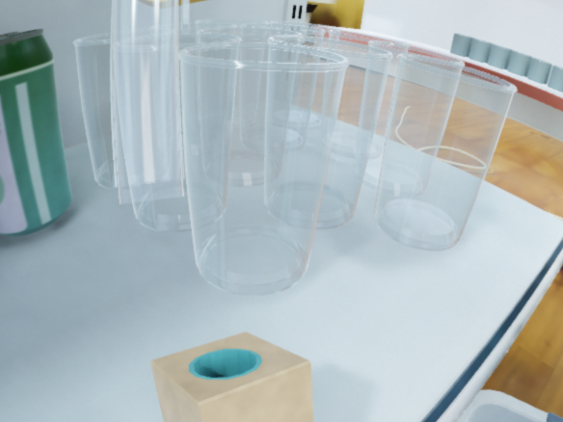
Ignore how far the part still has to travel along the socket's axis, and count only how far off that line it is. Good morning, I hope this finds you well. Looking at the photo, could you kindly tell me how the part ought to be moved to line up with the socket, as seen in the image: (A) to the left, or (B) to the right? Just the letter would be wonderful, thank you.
B
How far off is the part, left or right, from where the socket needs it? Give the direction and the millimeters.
9.6 mm left
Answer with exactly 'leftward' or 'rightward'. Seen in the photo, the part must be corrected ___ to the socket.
rightward
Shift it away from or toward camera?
Away
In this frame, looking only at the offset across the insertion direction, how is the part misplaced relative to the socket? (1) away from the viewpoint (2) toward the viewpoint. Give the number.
2
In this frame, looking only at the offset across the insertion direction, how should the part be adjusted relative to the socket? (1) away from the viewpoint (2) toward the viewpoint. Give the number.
1
